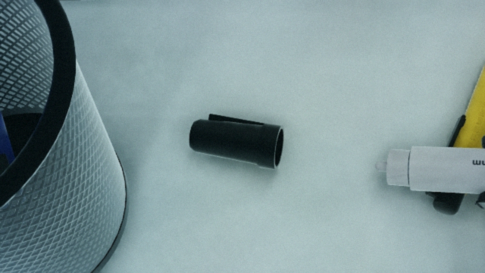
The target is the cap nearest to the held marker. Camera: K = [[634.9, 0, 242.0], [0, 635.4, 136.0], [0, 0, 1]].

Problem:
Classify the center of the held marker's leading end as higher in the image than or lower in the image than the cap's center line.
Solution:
lower
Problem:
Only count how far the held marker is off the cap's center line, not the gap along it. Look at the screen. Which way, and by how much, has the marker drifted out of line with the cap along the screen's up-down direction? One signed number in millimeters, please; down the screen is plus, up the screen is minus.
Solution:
+1 mm
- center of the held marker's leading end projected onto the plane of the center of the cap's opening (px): (280, 151)
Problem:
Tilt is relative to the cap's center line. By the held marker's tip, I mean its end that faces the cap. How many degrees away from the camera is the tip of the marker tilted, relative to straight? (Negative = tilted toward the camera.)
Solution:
10°
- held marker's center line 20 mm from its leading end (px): (432, 168)
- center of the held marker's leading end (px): (374, 165)
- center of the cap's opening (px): (279, 147)
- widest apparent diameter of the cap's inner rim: 38 px
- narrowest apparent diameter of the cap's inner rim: 6 px
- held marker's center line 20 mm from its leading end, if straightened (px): (432, 174)
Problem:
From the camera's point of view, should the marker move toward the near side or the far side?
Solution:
Toward the near side.
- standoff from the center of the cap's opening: 35 mm
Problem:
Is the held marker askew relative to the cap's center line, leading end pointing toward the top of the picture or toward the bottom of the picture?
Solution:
down
